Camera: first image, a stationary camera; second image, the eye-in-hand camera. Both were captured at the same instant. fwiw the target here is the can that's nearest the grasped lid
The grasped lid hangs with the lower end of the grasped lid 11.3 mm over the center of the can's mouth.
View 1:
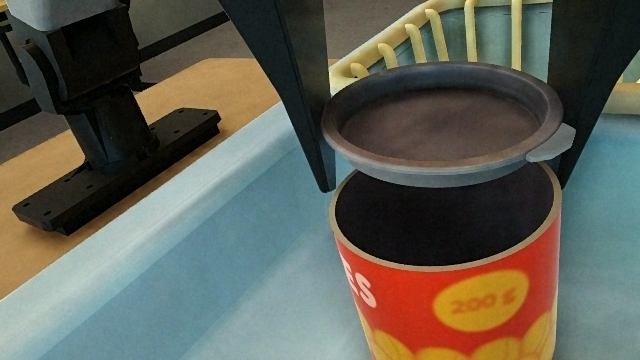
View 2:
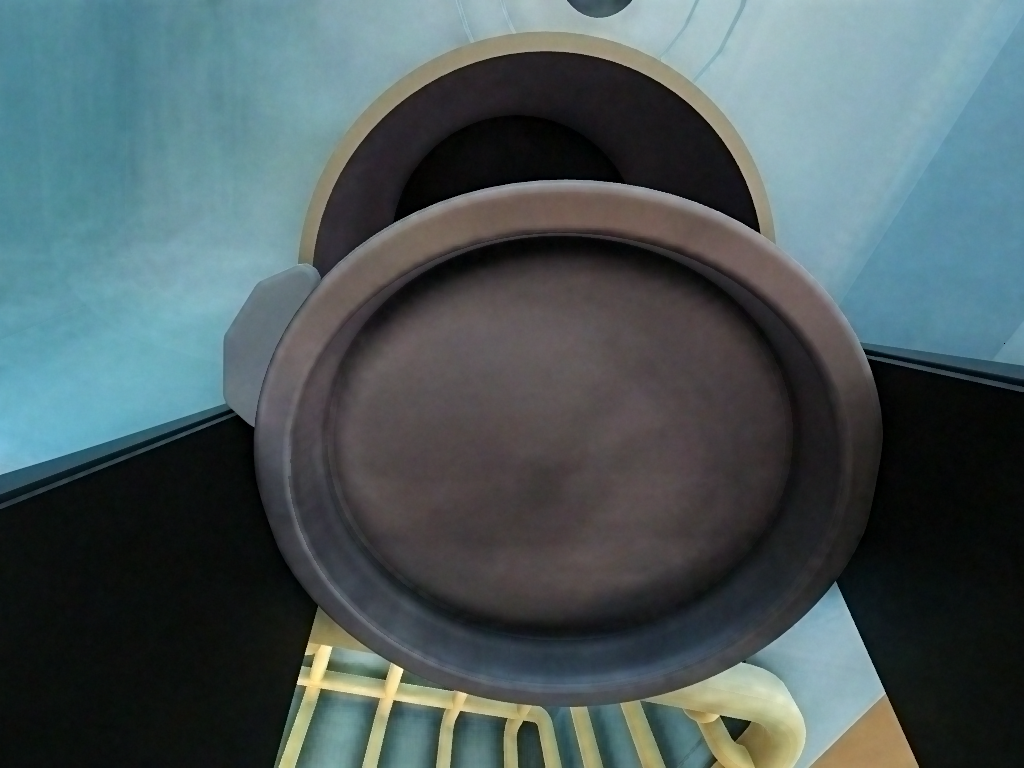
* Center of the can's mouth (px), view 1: (437, 193)
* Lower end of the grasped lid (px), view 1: (435, 130)
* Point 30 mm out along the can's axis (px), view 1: (424, 94)
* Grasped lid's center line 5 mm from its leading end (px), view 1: (435, 115)
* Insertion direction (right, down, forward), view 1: [0.23, 0.83, 0.50]
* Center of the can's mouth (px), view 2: (540, 318)
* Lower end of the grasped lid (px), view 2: (553, 468)
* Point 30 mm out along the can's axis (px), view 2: (583, 434)
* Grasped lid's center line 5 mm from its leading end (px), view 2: (554, 493)
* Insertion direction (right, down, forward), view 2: [-0.05, -0.42, 0.91]
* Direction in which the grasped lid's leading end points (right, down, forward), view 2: [0.05, -0.39, 0.92]
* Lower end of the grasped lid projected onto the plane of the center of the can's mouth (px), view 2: (543, 424)
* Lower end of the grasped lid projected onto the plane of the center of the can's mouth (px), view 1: (439, 163)
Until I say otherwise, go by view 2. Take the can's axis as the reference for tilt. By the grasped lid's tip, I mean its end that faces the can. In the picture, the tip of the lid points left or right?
right
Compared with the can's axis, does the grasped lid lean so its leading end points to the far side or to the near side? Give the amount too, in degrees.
Far side, 3°
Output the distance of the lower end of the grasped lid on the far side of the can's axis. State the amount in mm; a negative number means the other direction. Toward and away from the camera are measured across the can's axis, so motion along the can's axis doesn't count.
15.7
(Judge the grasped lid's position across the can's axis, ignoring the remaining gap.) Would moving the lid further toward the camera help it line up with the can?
Yes
